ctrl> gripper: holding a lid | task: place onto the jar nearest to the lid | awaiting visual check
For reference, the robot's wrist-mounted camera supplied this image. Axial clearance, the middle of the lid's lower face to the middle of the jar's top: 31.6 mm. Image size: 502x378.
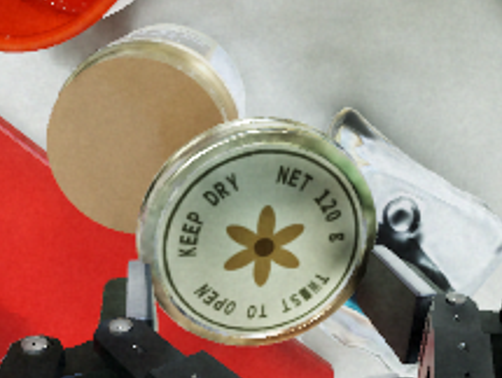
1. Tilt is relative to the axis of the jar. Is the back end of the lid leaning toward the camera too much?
Yes

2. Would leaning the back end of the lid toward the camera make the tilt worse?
Yes

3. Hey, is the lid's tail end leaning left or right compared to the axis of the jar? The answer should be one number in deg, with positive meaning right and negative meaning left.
+11

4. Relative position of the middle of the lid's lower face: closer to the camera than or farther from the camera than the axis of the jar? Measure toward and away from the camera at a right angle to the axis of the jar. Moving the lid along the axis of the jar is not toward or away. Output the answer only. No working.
farther

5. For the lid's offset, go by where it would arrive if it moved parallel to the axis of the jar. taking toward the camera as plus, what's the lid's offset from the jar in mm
-3.1 mm

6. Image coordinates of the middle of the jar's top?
[134, 150]

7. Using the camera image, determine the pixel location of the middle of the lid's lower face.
[258, 235]

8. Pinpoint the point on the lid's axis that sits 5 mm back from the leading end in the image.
[261, 242]

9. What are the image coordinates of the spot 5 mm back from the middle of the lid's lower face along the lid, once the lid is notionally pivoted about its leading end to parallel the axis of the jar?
[258, 243]

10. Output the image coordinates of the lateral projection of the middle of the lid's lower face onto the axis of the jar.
[112, 183]

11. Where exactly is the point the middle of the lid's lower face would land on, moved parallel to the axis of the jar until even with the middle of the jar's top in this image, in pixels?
[258, 194]
